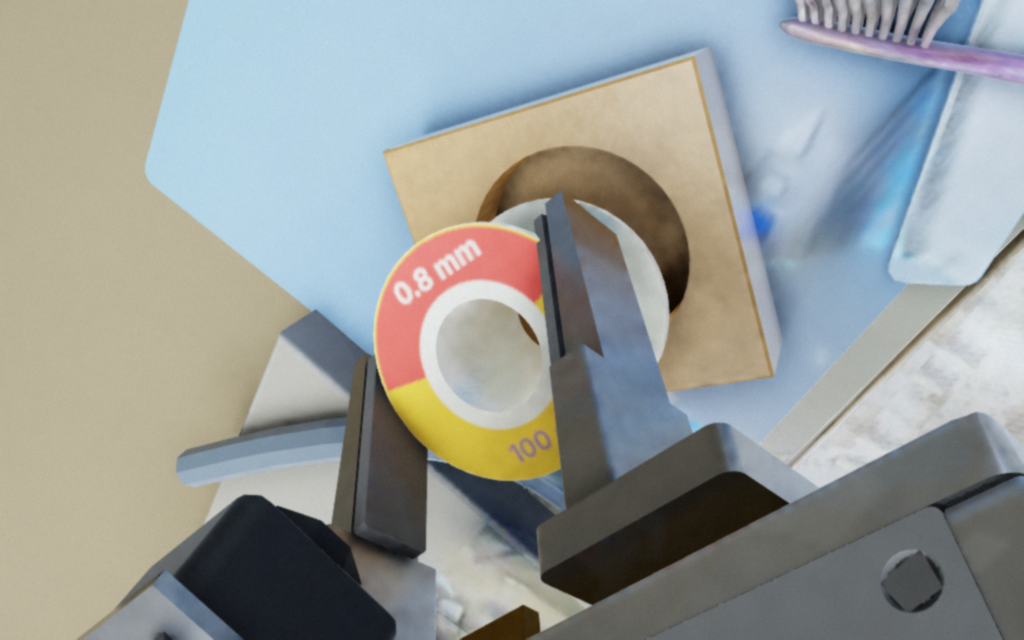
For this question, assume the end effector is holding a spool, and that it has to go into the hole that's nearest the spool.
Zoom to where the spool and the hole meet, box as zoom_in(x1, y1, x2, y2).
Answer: zoom_in(290, 20, 850, 580)
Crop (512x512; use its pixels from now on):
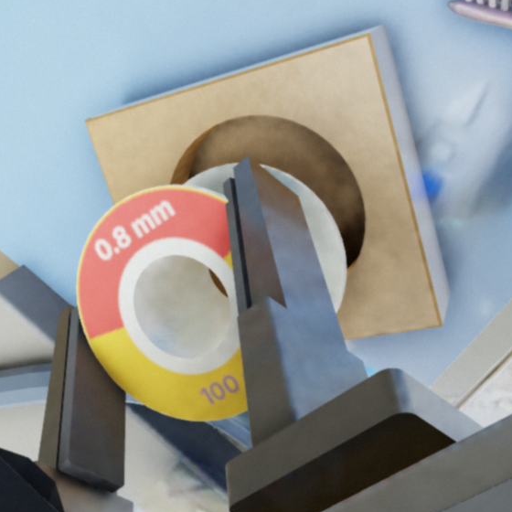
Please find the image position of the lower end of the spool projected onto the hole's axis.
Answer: [255, 225]
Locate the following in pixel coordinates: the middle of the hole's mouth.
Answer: [262, 217]
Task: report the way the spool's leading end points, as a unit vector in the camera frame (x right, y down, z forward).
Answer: [0.40, -0.24, 0.88]
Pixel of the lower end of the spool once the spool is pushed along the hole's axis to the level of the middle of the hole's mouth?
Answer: [254, 255]
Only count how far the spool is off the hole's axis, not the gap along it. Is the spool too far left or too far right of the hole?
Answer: left
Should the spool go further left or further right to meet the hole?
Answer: right
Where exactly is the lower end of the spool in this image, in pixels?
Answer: [246, 264]
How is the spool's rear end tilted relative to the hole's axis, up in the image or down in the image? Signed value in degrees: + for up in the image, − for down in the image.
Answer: 6.3
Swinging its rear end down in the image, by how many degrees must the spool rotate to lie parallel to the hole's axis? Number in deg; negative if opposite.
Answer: 6.3
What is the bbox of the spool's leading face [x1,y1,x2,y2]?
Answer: [156, 162, 346, 360]
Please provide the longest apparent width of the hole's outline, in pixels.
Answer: 205 px
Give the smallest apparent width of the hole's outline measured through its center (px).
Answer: 188 px
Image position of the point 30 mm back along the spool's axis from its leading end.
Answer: [196, 297]
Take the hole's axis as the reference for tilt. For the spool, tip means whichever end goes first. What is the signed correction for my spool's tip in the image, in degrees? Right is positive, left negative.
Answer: -3.5°
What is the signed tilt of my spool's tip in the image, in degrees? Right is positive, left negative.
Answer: 3.5°
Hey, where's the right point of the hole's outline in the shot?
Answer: [365, 229]
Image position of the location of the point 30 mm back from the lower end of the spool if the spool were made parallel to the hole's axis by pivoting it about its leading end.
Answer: [204, 312]
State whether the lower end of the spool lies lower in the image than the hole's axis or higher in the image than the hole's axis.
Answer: lower
